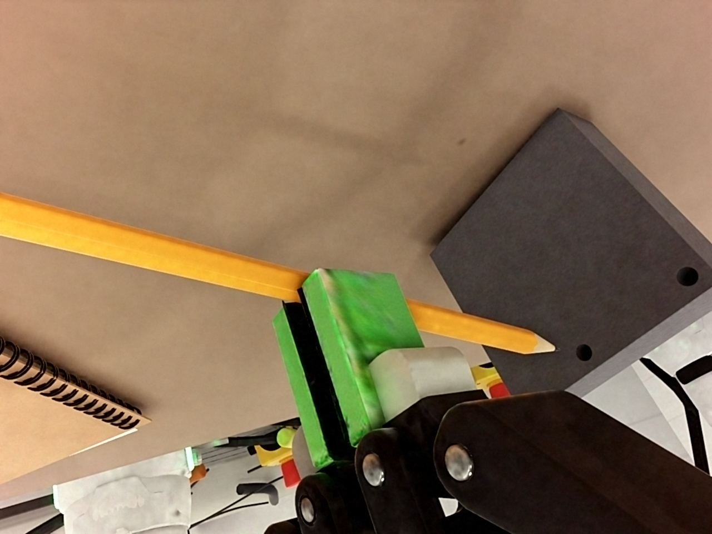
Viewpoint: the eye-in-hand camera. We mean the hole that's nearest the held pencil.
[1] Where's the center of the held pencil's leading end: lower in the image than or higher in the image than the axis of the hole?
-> Higher

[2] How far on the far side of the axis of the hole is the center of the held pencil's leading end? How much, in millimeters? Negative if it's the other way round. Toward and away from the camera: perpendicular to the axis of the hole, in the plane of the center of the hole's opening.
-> -4.1

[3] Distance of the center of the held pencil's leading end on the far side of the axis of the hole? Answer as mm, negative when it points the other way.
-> -4.1

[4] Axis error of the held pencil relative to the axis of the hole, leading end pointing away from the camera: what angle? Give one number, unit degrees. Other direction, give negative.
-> -5

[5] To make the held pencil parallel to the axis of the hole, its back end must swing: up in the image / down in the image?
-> Down
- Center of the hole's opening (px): (583, 352)
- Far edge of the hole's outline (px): (575, 353)
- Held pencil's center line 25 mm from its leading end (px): (506, 337)
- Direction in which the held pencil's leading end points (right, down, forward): [0.84, 0.24, 0.49]
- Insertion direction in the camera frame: [0.79, 0.06, 0.61]
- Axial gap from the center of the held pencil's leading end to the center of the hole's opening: 21.1 mm
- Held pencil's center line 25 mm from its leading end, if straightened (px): (513, 352)
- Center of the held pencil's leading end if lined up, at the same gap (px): (550, 354)
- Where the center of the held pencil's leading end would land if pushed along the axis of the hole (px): (594, 348)
